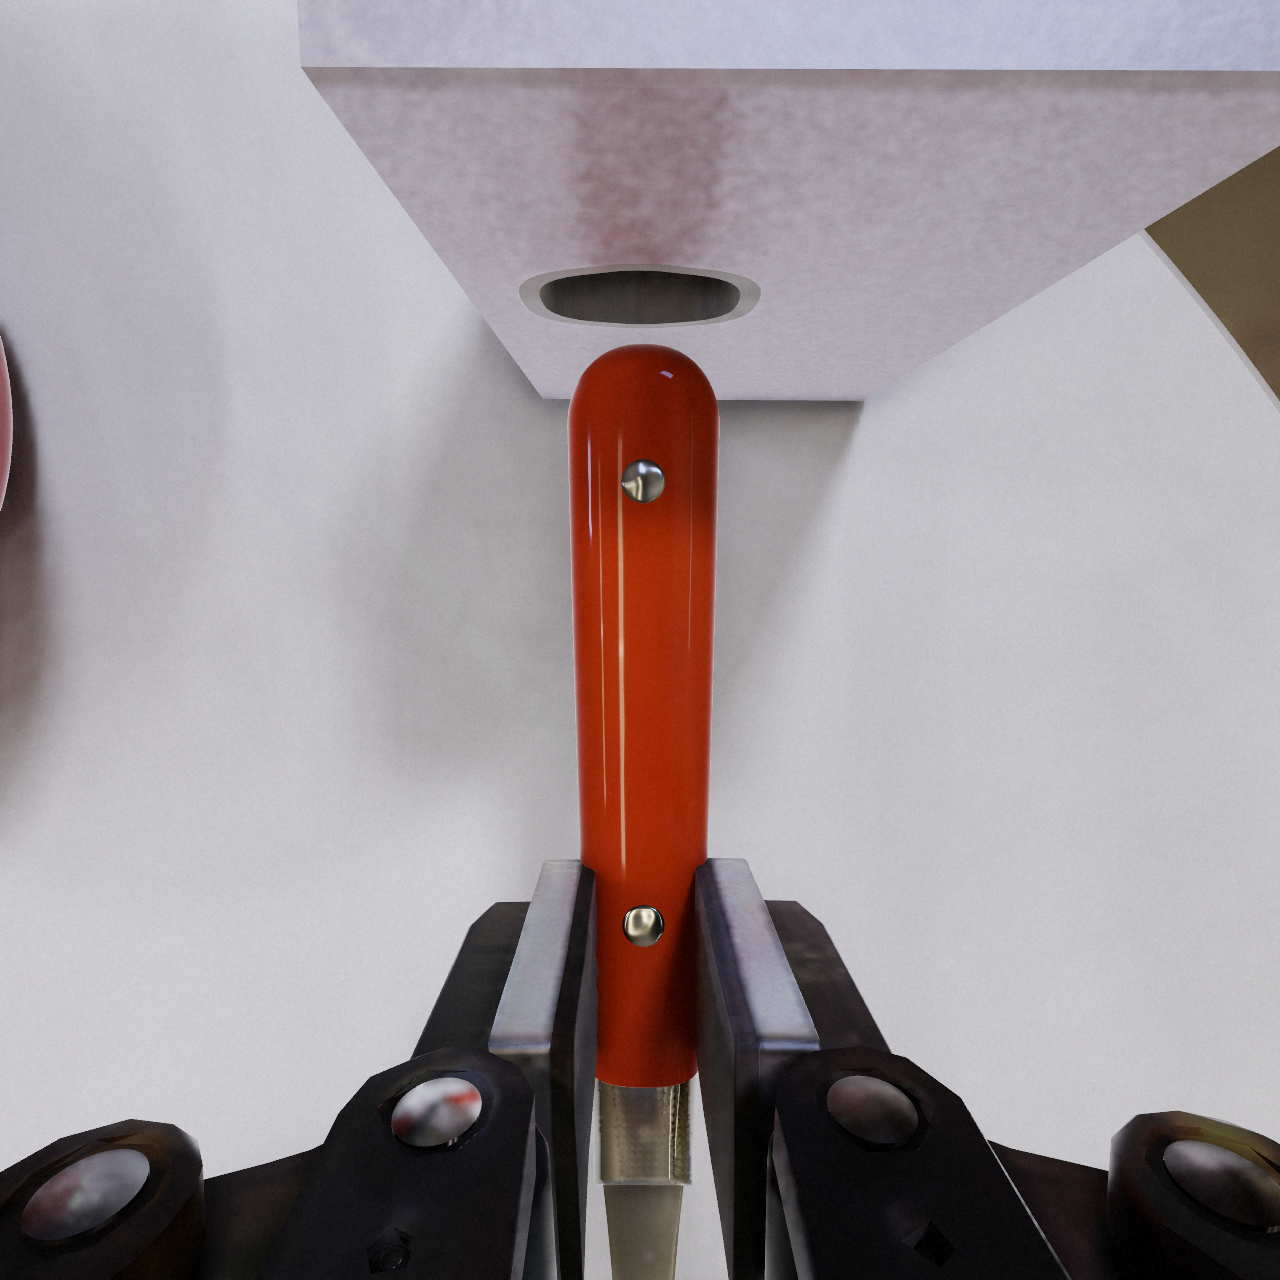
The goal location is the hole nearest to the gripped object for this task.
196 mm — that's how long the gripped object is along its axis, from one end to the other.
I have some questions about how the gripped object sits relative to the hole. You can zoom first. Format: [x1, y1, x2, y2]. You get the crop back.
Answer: [210, 90, 920, 800]
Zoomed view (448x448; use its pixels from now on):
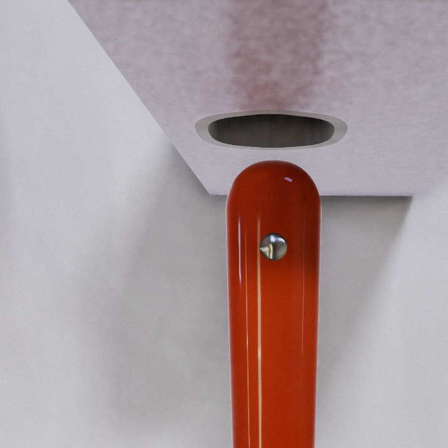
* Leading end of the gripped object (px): (273, 162)
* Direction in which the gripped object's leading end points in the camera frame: [0.00, -1.00, -0.05]
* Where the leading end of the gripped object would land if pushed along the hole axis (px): (273, 132)

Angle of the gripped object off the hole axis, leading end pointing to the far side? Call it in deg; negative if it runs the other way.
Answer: 5

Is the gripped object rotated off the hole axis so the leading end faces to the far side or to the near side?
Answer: Far side

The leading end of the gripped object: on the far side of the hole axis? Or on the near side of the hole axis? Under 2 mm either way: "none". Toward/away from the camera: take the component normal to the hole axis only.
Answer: none
